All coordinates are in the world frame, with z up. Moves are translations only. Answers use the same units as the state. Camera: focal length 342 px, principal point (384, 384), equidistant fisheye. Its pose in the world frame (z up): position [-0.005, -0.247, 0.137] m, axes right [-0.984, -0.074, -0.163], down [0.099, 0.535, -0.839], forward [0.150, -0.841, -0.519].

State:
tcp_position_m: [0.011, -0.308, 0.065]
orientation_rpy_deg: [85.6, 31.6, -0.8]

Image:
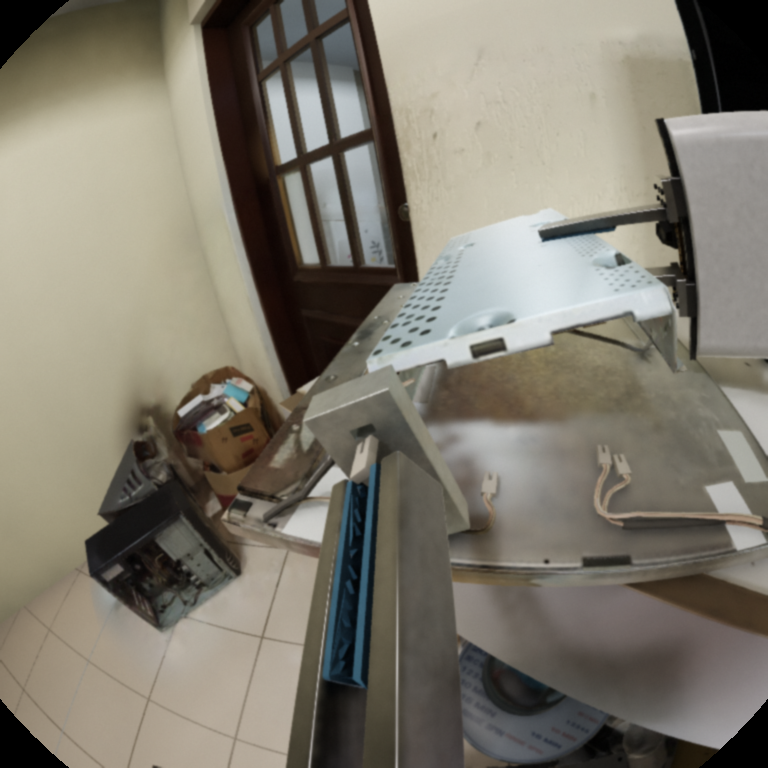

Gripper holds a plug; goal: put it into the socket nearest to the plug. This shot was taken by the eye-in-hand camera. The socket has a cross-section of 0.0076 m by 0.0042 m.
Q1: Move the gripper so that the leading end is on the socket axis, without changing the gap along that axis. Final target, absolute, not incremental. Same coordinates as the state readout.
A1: [0.012, -0.308, 0.067]

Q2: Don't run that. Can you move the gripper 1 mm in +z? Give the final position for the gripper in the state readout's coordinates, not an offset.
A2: [0.011, -0.308, 0.066]
